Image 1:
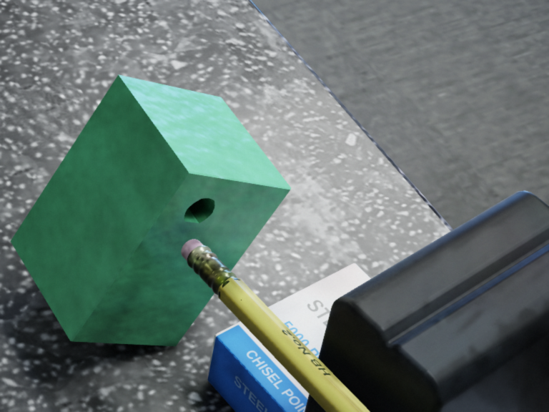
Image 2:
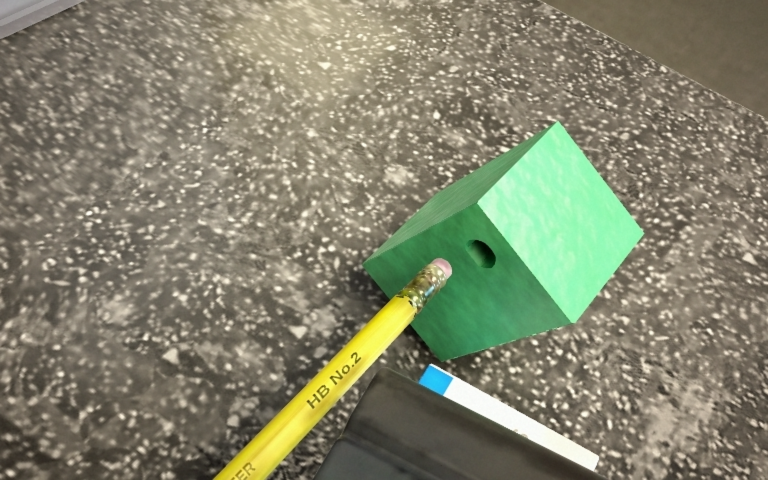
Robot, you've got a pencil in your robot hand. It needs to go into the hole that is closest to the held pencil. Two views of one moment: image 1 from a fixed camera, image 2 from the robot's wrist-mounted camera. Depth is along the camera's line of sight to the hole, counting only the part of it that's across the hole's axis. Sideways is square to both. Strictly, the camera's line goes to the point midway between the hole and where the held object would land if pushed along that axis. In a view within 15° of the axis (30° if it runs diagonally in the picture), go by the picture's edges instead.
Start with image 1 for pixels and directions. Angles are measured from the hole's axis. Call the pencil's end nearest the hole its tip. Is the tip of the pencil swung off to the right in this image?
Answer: No.

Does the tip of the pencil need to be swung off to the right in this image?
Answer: Yes.

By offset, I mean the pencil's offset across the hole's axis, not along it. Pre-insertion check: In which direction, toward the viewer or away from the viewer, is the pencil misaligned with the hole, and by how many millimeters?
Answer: Away from the viewer, 0.9 mm

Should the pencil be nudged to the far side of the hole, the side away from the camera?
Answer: No

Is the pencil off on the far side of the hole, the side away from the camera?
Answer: Yes

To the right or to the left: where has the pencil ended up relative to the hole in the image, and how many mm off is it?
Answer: To the left, 7.9 mm

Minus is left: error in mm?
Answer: -7.9 mm

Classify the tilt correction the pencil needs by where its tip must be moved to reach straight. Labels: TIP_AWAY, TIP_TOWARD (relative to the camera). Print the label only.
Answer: TIP_TOWARD
